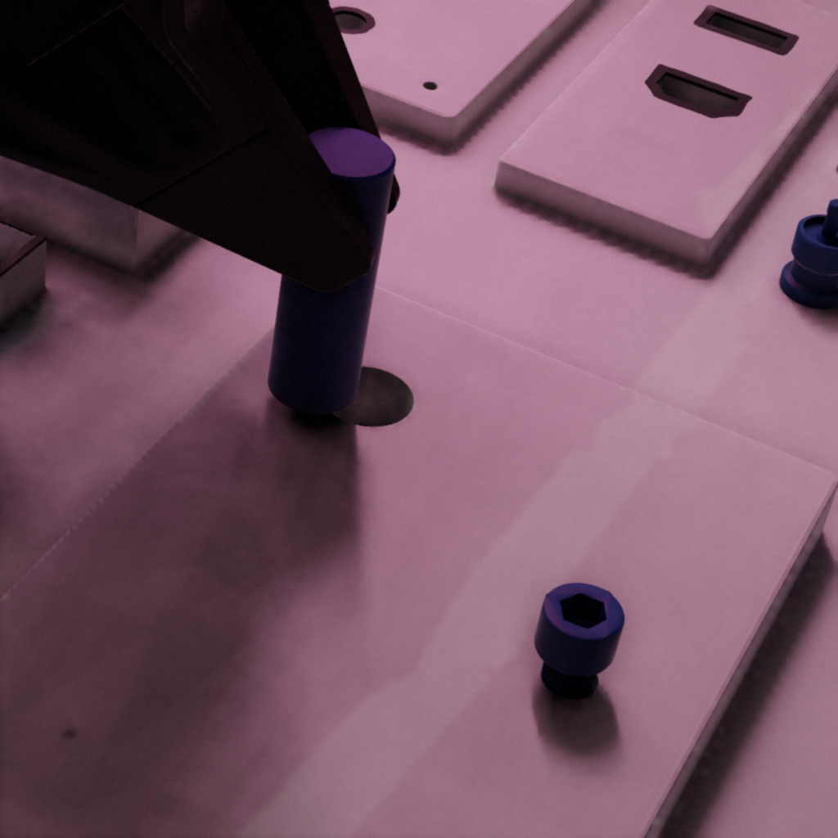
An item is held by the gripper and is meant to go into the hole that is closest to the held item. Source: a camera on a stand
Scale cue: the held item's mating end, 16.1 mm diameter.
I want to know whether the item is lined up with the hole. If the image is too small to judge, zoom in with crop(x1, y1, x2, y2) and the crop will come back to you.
crop(0, 60, 500, 560)
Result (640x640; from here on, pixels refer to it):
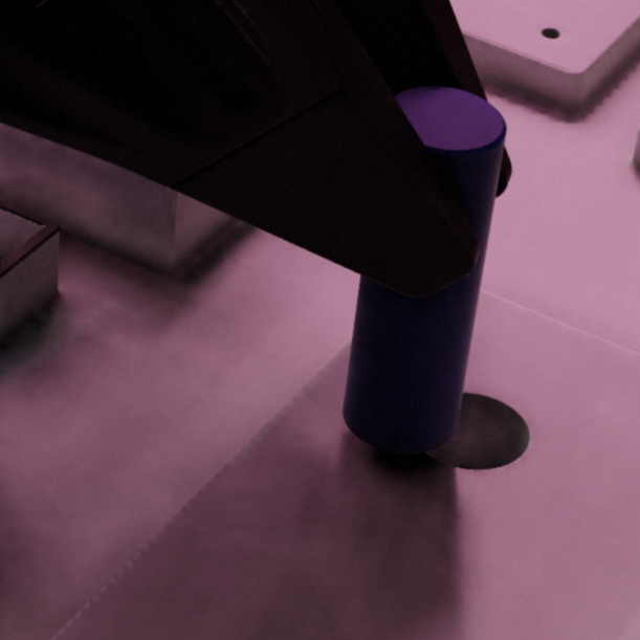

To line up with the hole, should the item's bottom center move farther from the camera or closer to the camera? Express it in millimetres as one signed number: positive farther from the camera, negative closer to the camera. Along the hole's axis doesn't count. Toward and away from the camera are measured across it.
4

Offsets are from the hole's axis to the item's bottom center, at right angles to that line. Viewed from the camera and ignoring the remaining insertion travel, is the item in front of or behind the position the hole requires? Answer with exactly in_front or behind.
in_front

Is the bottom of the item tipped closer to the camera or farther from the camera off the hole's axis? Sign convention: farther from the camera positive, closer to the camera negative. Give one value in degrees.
-0.7

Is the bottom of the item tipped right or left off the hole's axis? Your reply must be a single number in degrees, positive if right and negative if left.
-1.2

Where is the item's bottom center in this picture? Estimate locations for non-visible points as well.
[399, 419]

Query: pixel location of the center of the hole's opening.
[470, 430]

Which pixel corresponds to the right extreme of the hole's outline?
[529, 438]

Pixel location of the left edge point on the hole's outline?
[410, 421]

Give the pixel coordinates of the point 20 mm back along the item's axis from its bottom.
[418, 303]

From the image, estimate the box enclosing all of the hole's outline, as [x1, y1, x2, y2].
[411, 393, 528, 468]

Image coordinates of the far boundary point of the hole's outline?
[474, 393]

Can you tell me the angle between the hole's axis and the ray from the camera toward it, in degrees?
51.2

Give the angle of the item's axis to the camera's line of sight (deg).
51.9

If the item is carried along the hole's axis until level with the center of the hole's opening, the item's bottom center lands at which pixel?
[397, 439]

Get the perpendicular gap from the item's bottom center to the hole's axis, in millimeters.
11

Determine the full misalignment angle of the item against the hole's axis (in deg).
1.4
